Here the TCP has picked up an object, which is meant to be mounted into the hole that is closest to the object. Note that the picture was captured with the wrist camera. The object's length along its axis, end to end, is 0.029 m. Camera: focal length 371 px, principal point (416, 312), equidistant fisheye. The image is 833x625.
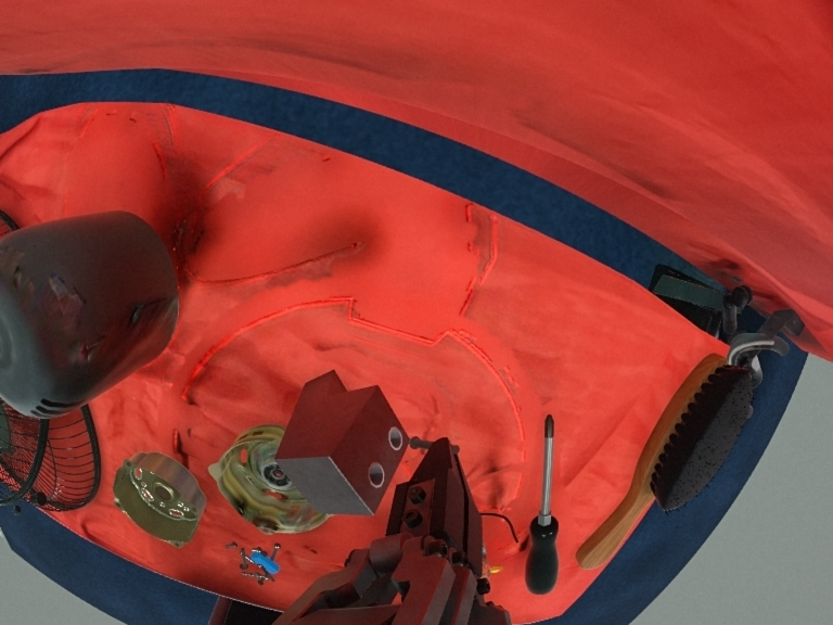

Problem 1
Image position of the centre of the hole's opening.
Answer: (395, 438)

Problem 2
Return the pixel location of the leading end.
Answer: (412, 442)

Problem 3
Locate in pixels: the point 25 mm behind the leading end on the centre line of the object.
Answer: (450, 448)

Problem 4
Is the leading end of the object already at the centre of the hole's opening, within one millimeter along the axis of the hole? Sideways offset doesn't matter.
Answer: No

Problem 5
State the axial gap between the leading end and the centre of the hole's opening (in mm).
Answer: 9 mm

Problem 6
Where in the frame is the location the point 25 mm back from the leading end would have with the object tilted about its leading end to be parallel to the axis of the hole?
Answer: (460, 434)

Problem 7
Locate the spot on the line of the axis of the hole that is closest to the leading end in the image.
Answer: (411, 436)

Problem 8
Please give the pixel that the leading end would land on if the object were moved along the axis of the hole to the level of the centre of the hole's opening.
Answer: (396, 444)

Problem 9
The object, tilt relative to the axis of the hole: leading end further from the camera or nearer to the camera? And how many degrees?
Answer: Further, 21 deg

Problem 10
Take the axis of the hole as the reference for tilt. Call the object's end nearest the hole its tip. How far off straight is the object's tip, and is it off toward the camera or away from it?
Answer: 21°, away from the camera

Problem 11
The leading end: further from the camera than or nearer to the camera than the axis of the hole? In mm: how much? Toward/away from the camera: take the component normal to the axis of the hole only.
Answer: 0 mm

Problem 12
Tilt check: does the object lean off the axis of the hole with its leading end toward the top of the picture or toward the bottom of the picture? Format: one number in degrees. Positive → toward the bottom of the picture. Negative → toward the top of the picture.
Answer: -11

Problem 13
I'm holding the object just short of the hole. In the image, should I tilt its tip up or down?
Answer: Down

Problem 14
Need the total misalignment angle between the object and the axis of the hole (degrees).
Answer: 23 deg
